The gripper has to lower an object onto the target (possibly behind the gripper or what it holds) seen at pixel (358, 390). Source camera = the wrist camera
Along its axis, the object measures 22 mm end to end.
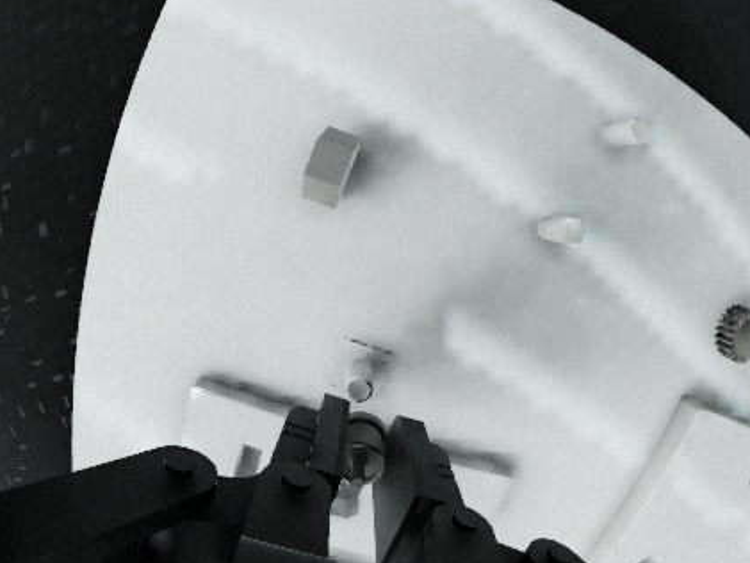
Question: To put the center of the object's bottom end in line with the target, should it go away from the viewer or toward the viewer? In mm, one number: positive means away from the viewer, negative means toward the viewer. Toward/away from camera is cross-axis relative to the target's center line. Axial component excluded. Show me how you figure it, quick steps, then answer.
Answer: Leading end at [360, 433], target at [358, 390]
Gap along the axis ≈ 8.8 mm
Pushed straight on, it lands at [359, 419]
Its miss has a component of 29.0 px away from the viewer
Scale that way ≈ 3.09 px/mm
Offset = 29.0 / 3.09 = 9.4 mm
So: -9.4
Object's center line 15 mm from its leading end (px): [358, 465]
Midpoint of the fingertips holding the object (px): [361, 451]
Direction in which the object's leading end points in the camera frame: [0.01, -0.32, 0.95]
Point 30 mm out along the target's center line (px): [359, 443]
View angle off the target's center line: 24 degrees
